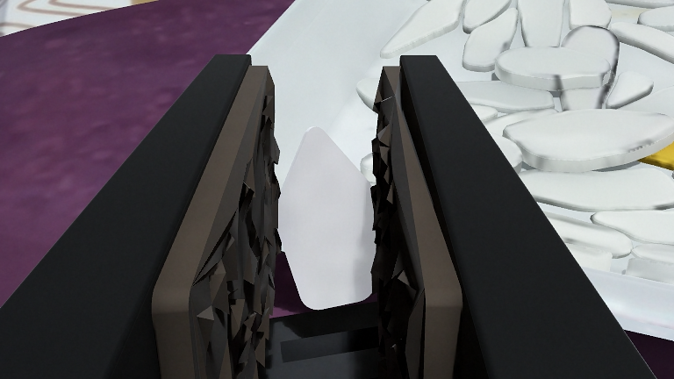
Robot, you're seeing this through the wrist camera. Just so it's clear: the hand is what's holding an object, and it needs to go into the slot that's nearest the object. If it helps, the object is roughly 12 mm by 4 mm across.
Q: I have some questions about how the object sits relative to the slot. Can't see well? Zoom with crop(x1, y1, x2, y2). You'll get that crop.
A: crop(190, 9, 560, 379)
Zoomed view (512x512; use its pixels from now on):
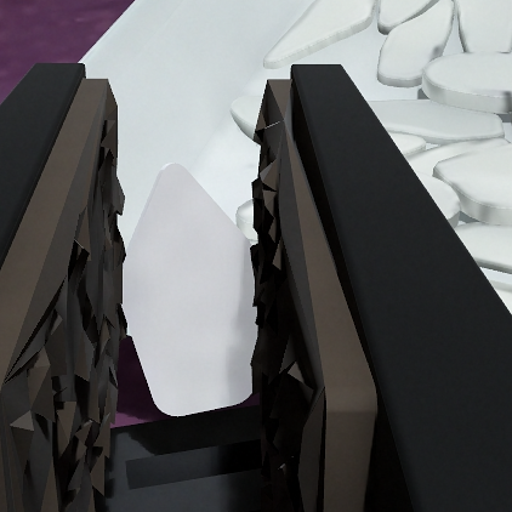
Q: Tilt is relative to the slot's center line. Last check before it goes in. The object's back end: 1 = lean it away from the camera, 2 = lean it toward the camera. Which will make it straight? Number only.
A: 2
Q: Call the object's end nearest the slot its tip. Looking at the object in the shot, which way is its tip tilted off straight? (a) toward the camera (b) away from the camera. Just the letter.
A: a
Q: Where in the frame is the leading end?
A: (203, 406)
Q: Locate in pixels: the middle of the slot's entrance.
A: (206, 462)
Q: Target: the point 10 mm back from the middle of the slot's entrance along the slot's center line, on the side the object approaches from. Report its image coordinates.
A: (192, 354)
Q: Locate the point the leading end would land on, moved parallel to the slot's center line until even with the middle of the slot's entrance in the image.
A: (210, 459)
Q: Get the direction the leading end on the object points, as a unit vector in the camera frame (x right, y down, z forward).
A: [0.12, 0.99, 0.10]
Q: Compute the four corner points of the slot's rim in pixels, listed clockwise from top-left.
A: (125, 460), (278, 436), (291, 463), (128, 490)
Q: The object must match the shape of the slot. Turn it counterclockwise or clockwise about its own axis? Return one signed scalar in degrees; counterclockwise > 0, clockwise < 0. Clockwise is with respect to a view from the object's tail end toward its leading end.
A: -1
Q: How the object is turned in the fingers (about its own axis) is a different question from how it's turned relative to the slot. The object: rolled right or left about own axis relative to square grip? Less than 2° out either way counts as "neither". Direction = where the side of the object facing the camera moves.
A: right
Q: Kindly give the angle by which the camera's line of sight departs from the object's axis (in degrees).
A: 75°
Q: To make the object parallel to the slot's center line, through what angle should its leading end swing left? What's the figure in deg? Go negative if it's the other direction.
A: 0
